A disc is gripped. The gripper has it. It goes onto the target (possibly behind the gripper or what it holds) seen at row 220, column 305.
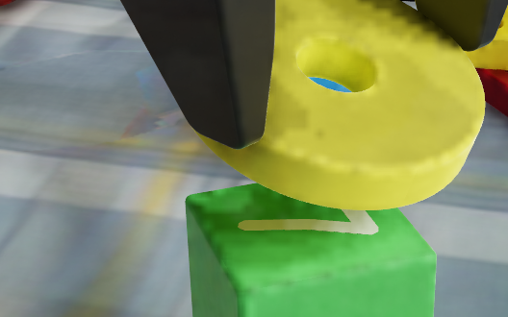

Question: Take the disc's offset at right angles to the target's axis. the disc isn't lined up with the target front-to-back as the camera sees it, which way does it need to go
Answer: forward, toward the camera
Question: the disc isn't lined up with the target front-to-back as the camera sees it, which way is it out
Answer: back, away from the camera
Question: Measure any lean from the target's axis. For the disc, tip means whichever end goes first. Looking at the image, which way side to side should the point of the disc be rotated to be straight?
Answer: Right
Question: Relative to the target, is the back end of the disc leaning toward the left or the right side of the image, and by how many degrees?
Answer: Toward the right side, 15 degrees
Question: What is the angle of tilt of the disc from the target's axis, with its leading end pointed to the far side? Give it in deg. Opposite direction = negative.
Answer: +14
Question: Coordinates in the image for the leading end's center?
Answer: [323, 105]
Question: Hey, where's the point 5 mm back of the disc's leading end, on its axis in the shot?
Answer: [332, 78]
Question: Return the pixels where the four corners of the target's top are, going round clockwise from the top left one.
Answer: [181, 192], [362, 160], [441, 252], [238, 292]
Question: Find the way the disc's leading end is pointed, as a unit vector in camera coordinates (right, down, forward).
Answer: [-0.22, 0.66, 0.72]
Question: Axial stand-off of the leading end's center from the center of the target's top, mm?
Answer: 16.3 mm
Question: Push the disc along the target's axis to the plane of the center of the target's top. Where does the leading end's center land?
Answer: [323, 203]
